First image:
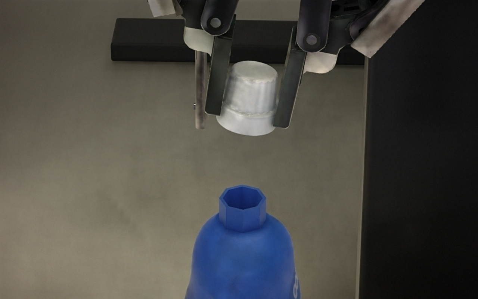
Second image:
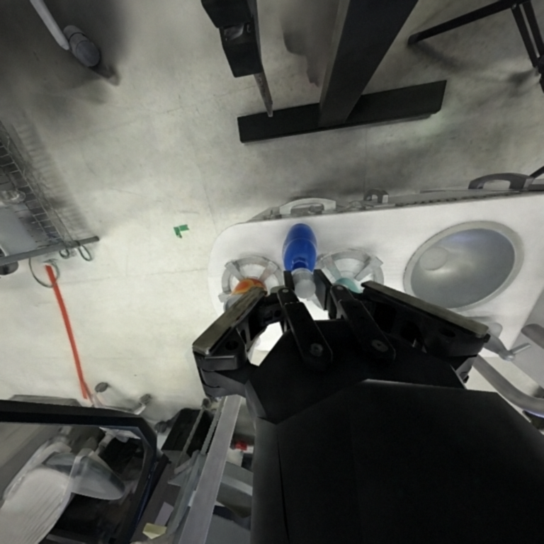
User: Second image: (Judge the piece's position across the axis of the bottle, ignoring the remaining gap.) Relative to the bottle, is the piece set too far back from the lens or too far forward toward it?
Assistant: Too far forward toward the lens, 2.7 mm.

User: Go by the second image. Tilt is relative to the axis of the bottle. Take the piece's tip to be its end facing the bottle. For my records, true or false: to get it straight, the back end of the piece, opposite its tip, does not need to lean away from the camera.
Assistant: False

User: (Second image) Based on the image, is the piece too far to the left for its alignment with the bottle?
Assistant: No

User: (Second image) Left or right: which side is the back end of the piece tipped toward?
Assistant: Right
